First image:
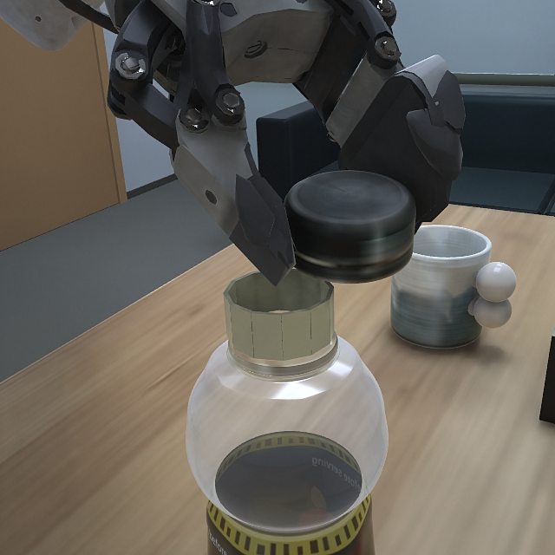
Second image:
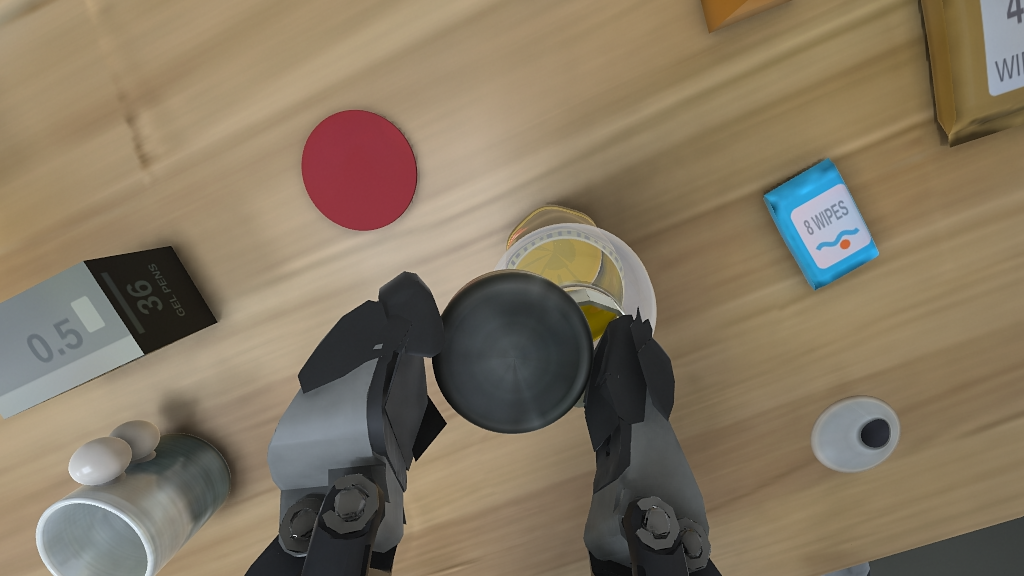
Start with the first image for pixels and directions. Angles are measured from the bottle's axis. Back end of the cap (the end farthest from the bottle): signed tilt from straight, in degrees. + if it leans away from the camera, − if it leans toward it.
-10°

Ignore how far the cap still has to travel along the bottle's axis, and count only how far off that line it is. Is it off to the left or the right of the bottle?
right

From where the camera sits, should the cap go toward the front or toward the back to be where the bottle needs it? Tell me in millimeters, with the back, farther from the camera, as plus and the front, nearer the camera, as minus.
-7.5 mm
